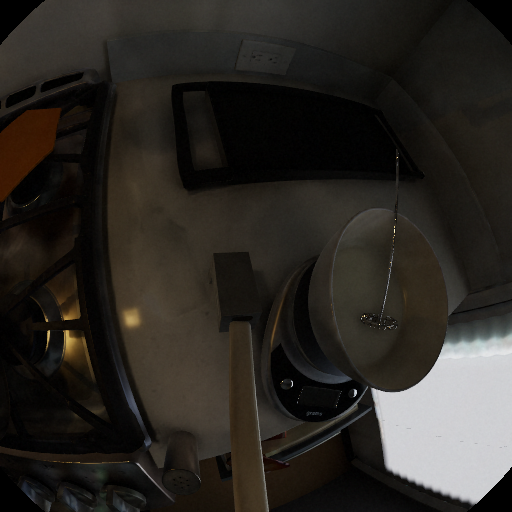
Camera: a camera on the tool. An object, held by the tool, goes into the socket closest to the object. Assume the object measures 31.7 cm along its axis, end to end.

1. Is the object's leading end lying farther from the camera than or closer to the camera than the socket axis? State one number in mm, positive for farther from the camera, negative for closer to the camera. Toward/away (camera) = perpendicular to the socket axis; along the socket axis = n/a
-5.8
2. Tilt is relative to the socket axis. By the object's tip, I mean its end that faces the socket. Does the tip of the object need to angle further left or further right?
Further left
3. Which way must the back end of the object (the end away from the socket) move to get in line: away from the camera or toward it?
Away from the camera
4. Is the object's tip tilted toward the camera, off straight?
No.
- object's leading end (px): [239, 322]
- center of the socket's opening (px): [242, 319]
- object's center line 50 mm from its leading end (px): [242, 388]
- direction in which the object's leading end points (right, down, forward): [-0.07, -0.57, 0.82]
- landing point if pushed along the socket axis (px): [238, 316]
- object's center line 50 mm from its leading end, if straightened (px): [253, 393]
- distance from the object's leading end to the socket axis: 6.1 mm
